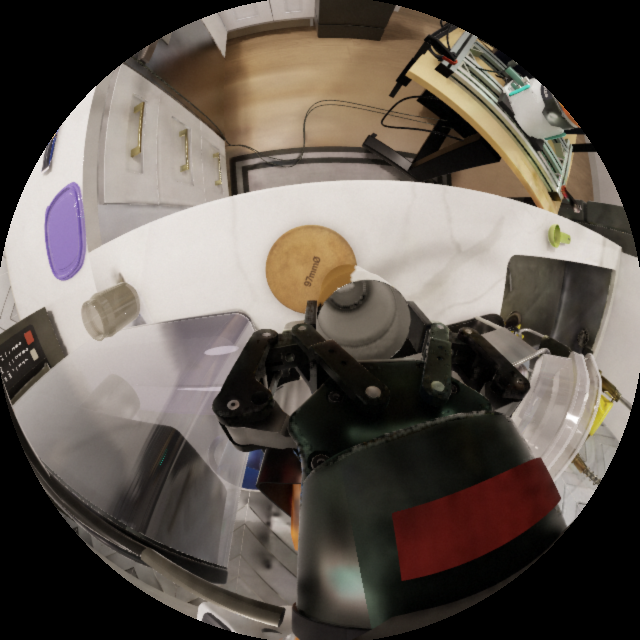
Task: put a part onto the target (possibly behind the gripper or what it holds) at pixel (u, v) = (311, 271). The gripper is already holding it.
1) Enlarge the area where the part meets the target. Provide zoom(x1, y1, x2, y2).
zoom(230, 170, 460, 400)
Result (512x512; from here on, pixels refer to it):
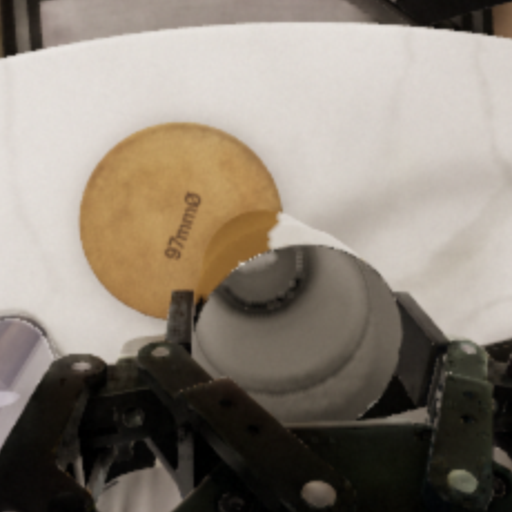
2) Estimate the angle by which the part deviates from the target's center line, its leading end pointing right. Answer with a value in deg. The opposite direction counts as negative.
0.7
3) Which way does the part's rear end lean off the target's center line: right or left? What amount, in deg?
left, 0.7°
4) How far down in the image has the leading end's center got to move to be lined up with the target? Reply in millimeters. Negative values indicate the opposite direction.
-18.2
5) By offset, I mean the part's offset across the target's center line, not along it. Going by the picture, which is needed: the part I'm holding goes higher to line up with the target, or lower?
higher
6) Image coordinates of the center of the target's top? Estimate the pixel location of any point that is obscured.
[180, 225]
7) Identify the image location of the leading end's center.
[259, 263]
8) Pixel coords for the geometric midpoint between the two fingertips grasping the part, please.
[288, 311]
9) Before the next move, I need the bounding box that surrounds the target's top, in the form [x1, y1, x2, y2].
[79, 122, 283, 321]
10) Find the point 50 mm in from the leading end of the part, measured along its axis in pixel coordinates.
[276, 298]
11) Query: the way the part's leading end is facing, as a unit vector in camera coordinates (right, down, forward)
[-0.02, -0.40, 0.91]
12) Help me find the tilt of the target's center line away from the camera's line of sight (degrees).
10.8°
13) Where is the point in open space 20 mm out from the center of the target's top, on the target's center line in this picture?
[180, 234]
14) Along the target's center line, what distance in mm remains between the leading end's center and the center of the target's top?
Hard to tell when looking along the axis: probably 0 to 11 mm. A side view would settle it.
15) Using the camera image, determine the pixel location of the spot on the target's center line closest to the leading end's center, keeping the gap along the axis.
[180, 227]
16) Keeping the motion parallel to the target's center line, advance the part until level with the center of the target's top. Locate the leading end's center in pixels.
[258, 261]
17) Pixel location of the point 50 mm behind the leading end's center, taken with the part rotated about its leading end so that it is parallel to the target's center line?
[277, 297]
